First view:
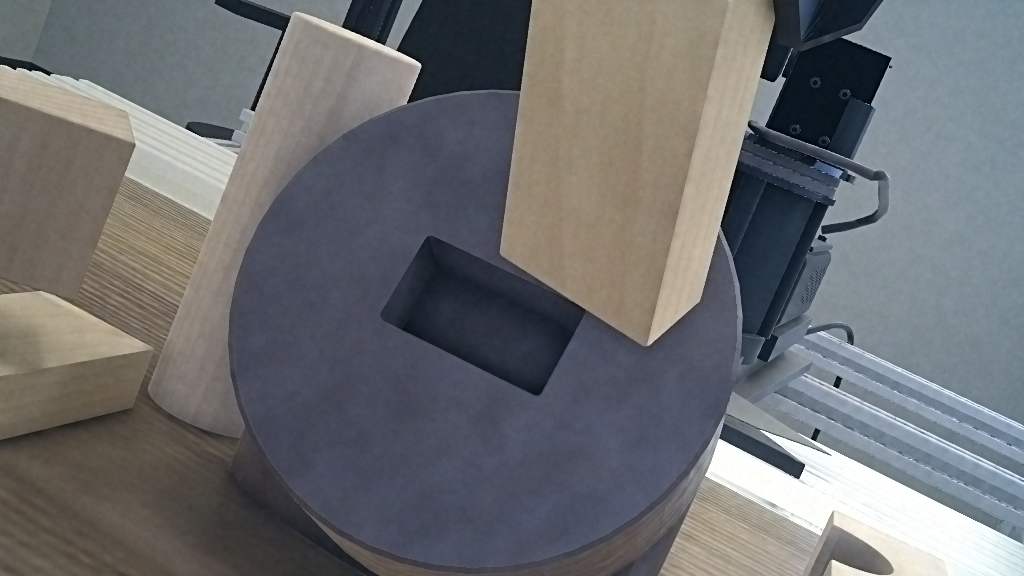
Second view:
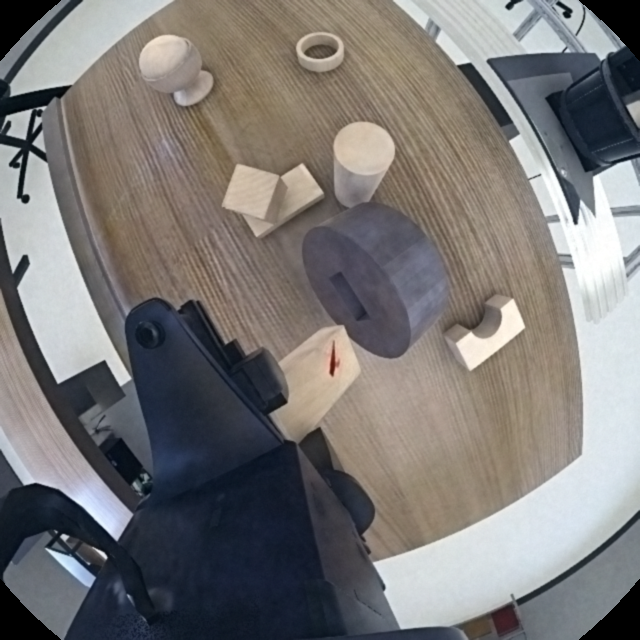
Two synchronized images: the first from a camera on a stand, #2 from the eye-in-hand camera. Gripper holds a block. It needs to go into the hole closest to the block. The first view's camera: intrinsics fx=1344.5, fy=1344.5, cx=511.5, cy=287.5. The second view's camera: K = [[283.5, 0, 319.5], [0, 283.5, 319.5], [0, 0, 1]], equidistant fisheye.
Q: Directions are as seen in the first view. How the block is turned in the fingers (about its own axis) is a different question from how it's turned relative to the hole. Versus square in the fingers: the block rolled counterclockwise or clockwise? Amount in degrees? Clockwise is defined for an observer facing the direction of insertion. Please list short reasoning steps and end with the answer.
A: Across its leading end, its midline runs from [526, 235] to [674, 325]
Square in the fingers, that would run from [517, 243] to [683, 316]
So it's rolled about 11° clockwise
Final answer: Clockwise, 11°
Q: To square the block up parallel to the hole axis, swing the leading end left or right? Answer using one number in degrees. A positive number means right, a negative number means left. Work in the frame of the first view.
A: 12
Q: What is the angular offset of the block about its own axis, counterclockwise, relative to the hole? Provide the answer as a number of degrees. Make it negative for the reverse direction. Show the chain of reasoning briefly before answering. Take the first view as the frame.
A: Across its leading end, its midline runs from [526, 235] to [674, 325]
Matched to the hole, that would run from [516, 244] to [683, 315]
So it's rolled about 12° clockwise
Final answer: -12
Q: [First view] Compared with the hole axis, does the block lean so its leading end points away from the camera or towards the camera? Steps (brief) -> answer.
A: Leading end at [598, 279]
50 mm back along its center line: [655, 3]
If it were straight, that would be at [596, 126]
The difference has a component of 136.5 px away from the camera
At about 6.76 px/mm, that's 136.5 / 6.76 = 20.2 mm
Its rear end leans asin(20.2 / 50) = 24° that way, so its leading end points towards the camera
Final answer: Towards
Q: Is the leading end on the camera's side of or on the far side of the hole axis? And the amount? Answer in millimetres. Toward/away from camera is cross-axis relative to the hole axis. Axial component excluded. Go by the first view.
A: Camera's side, 6.0 mm
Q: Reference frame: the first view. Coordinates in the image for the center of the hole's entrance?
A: [482, 313]
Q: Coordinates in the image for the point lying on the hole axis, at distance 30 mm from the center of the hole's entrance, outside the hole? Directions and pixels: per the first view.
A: [465, 245]
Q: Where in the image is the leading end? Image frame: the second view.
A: [342, 349]
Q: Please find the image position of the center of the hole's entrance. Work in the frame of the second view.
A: [349, 297]
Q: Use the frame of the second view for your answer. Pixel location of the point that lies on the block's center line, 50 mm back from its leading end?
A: [284, 405]
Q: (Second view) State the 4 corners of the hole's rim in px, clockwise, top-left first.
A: [328, 277], [340, 271], [371, 319], [356, 321]
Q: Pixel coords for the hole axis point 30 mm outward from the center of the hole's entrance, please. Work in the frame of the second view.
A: [309, 326]
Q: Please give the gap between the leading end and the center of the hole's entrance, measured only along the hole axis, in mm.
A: 23.6 mm
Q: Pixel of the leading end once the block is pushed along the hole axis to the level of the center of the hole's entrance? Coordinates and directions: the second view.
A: [372, 324]
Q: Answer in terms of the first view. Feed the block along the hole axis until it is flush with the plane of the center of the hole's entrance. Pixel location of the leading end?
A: [599, 330]
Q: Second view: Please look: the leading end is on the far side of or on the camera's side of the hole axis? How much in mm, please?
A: Camera's side, 2.1 mm
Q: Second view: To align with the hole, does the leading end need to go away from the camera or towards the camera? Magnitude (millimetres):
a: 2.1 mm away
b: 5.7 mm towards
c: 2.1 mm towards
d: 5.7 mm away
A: a
